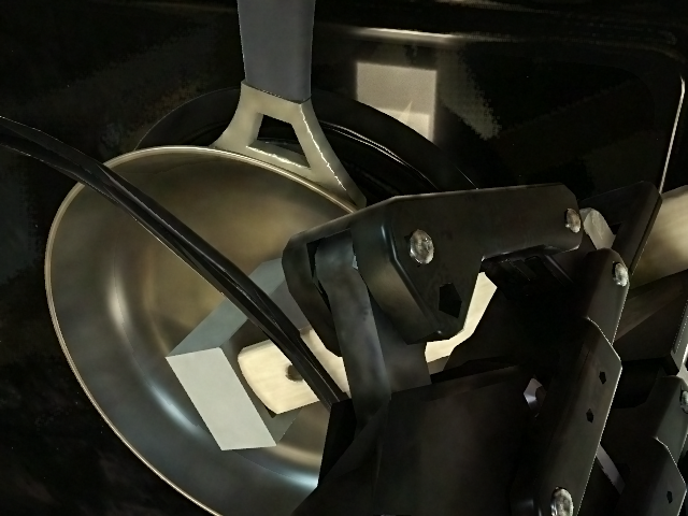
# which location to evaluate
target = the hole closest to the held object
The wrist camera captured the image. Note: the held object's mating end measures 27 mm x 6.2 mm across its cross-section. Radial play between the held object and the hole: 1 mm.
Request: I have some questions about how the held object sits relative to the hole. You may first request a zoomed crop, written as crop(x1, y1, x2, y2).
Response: crop(170, 310, 310, 450)
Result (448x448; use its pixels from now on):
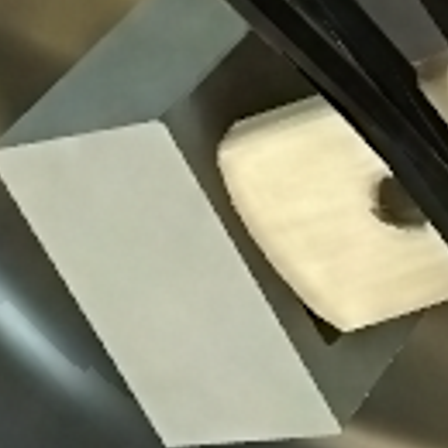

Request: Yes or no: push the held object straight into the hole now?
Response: No. Tilt the held object's back end 9 degrees toward the bottom of the picture and 2 degrees nearer to the camera, pivoting on its leading end. Move the held object 4.6 mm further from the camera. Then guide it straight in.
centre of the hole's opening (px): [289, 230]
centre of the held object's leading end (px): [267, 235]
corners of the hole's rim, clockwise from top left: [249, 108], [361, 306], [328, 351], [212, 149]
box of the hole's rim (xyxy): [212, 108, 361, 351]
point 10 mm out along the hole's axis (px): [355, 221]
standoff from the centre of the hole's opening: 0.6 mm
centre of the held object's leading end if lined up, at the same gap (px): [293, 230]
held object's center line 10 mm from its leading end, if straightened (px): [334, 226]
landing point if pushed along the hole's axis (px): [262, 236]
